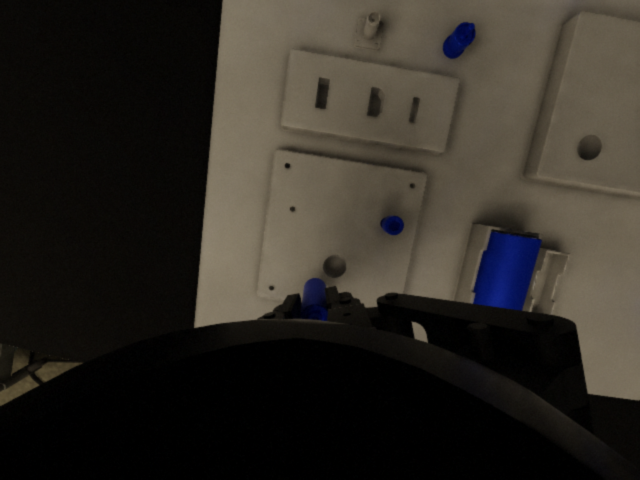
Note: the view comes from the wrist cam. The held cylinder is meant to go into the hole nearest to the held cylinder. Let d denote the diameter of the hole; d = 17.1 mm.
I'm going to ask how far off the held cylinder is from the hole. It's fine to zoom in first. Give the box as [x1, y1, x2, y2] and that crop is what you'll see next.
[260, 220, 360, 320]
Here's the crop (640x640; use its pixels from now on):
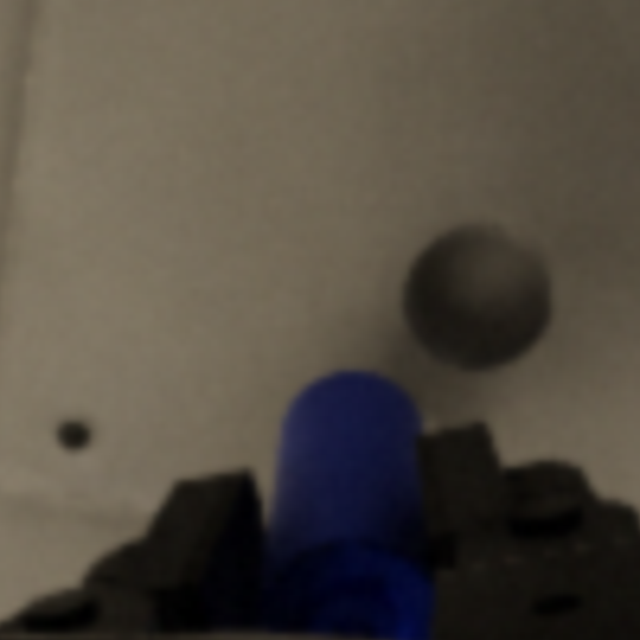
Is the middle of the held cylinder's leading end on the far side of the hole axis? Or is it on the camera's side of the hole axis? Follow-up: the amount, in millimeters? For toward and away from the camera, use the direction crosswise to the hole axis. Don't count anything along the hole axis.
Far side, 11.1 mm
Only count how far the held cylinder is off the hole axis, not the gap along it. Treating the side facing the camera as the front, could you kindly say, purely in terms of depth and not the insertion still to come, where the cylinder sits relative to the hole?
Behind it
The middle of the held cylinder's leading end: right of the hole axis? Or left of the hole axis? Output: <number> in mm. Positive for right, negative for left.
-16.2
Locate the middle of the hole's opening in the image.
[478, 298]
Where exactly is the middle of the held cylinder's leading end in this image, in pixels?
[352, 440]
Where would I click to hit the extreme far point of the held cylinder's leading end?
[361, 509]
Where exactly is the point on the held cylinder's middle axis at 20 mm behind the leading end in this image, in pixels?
[352, 505]
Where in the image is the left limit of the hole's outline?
[405, 307]
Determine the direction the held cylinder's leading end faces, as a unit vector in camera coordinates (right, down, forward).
[-0.02, -0.14, 0.99]
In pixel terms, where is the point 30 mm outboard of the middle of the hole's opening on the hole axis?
[500, 374]
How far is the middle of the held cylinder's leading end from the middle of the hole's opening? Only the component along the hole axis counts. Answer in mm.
Hard to tell at this size: about 0 to 17 mm. A closer look would help.
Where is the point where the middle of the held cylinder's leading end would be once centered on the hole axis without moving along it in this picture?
[486, 326]
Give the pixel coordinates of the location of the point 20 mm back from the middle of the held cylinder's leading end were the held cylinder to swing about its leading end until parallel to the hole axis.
[351, 507]
